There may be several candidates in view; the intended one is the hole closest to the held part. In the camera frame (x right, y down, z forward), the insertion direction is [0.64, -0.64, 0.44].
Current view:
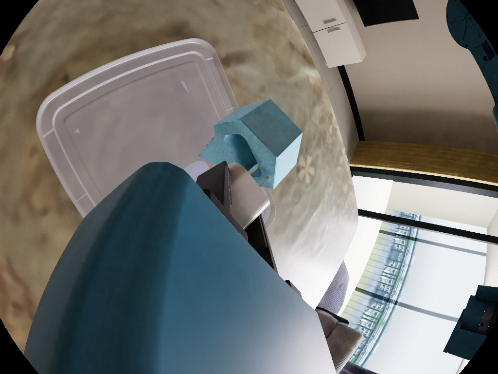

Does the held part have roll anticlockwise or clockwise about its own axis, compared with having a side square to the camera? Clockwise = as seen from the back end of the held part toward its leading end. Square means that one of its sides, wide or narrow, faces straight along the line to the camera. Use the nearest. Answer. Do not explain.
clockwise
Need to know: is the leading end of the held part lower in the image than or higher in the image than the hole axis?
lower
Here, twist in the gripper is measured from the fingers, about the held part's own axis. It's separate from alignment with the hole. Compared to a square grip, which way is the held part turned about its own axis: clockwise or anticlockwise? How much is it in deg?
12° anticlockwise
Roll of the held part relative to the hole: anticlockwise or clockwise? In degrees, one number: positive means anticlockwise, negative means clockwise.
12
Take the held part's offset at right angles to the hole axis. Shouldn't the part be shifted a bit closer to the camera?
No
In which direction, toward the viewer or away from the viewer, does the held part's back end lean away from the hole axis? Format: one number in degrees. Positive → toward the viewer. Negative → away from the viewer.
-11
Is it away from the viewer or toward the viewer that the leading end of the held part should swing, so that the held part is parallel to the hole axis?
away
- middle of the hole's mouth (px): (242, 156)
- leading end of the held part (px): (263, 170)
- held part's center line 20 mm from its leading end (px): (245, 187)
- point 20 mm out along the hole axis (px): (226, 170)
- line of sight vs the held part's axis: 68°
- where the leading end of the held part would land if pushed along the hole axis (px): (264, 169)
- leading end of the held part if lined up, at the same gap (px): (241, 157)
